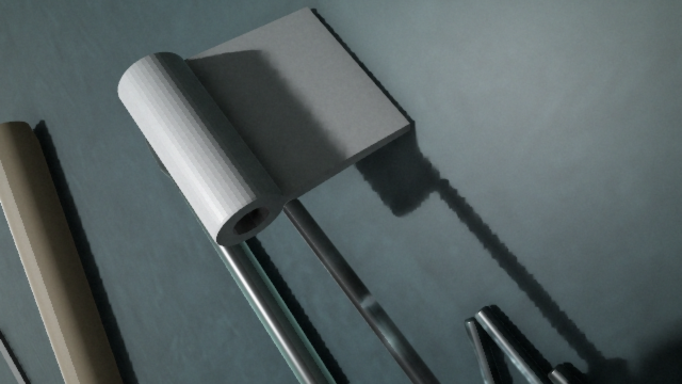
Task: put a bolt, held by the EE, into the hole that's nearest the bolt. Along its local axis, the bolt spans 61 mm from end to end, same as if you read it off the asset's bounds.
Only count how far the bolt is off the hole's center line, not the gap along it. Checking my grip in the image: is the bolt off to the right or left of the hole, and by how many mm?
Right, 8.9 mm
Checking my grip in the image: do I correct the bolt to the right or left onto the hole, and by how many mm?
Left, 8.9 mm
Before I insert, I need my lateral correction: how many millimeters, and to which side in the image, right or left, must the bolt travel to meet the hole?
8.9 mm, left
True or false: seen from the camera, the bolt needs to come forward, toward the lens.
False
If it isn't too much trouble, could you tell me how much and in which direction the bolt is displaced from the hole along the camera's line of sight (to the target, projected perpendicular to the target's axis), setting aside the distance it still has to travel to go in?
3.2 mm toward the camera
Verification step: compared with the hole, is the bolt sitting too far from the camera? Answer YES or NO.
NO
